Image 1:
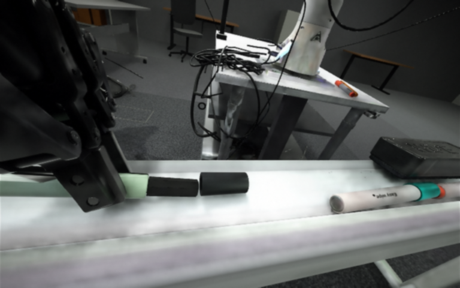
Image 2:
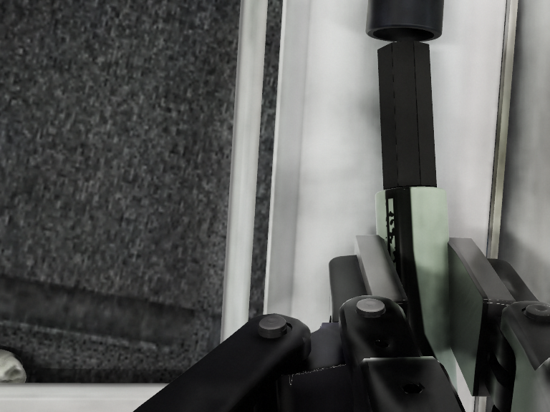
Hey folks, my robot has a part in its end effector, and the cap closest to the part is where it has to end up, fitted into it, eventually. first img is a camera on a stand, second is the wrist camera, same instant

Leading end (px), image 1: (196, 188)
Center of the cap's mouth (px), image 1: (200, 183)
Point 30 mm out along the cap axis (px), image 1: (160, 185)
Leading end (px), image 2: (403, 50)
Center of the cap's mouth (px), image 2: (403, 34)
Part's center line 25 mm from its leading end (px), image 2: (408, 146)
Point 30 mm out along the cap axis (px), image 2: (393, 154)
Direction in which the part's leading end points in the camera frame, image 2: [-0.02, -0.99, 0.13]
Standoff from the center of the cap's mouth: 3.3 mm
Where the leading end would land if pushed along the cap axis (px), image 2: (404, 37)
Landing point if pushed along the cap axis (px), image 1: (200, 187)
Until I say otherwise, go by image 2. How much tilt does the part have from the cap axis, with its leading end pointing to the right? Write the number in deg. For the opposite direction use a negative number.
-7
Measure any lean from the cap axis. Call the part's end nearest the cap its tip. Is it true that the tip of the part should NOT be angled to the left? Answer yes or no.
yes
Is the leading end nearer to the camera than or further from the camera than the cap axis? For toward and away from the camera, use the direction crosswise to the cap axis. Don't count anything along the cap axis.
Further
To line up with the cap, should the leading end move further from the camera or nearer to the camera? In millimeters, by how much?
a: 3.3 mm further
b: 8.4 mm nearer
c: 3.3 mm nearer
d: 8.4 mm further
c
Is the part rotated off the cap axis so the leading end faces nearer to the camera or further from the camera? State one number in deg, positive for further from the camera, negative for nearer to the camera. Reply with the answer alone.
9
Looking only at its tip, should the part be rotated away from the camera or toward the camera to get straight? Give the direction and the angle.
Toward the camera, 9°
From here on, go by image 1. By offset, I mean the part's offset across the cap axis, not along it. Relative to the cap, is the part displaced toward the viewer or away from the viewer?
Away from the viewer
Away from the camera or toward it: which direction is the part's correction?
Toward the camera.
